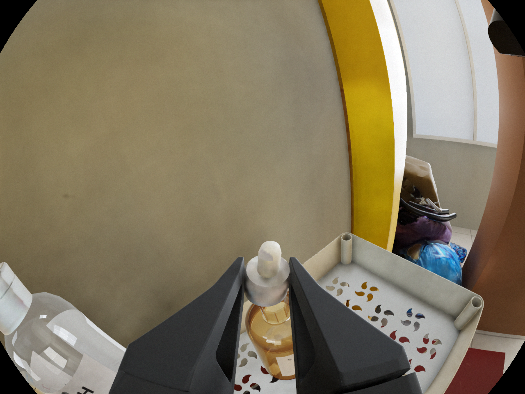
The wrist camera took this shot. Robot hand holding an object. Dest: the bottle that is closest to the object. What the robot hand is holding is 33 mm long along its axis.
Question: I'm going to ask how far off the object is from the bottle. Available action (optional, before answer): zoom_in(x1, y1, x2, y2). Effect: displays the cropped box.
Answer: zoom_in(210, 230, 330, 350)
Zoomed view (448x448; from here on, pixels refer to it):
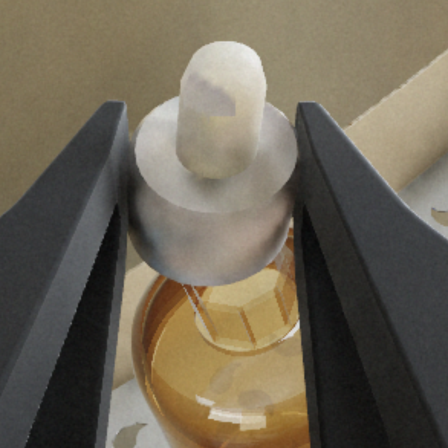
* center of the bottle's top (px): x=235, y=265
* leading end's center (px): x=208, y=216
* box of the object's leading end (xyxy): [126, 154, 289, 286]
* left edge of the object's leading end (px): x=128, y=234
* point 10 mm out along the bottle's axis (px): x=223, y=231
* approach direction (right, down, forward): [0.22, 0.88, 0.42]
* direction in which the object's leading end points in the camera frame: [0.01, 0.86, 0.52]
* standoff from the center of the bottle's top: 19.3 mm
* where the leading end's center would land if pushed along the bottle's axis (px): x=233, y=284
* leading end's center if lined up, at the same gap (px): x=211, y=196
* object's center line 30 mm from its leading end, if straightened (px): x=157, y=71
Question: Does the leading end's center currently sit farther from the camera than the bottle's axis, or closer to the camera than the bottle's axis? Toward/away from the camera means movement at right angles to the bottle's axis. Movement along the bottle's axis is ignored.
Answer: closer
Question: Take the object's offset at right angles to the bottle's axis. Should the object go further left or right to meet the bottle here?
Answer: right
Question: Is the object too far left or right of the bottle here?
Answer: left
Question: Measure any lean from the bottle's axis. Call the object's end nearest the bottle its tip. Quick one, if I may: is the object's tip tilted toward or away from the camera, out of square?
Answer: Away
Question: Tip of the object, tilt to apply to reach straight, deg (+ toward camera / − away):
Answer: 8°
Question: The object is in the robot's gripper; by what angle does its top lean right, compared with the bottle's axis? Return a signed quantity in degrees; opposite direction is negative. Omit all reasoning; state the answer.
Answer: 11
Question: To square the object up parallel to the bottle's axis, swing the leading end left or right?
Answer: right
